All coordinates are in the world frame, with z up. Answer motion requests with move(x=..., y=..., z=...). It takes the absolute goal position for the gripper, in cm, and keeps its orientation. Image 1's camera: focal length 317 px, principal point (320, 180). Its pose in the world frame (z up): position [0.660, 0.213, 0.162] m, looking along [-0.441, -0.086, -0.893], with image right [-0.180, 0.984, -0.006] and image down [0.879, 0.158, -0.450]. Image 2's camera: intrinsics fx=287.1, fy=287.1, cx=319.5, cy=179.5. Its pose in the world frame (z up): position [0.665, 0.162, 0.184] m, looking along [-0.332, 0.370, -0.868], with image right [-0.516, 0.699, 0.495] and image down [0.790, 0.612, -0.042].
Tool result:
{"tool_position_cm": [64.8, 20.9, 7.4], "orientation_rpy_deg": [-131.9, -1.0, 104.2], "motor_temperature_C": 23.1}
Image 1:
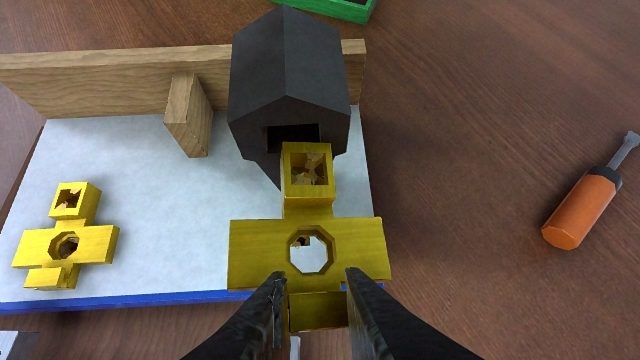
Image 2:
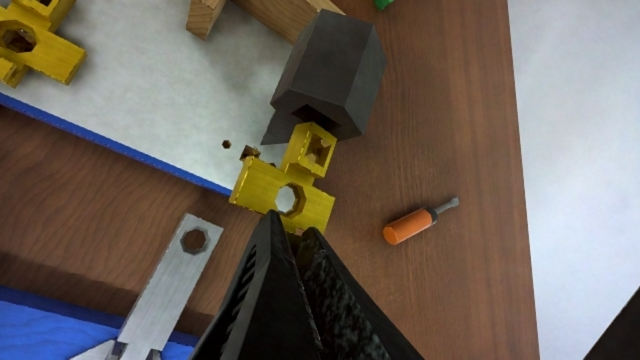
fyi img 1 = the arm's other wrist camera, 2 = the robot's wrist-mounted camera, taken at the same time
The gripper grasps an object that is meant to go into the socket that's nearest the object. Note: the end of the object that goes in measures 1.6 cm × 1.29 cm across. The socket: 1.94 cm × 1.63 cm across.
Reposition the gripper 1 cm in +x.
move(x=65.8, y=20.9, z=7.4)
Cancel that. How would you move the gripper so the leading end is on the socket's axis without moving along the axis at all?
move(x=64.9, y=20.5, z=7.7)
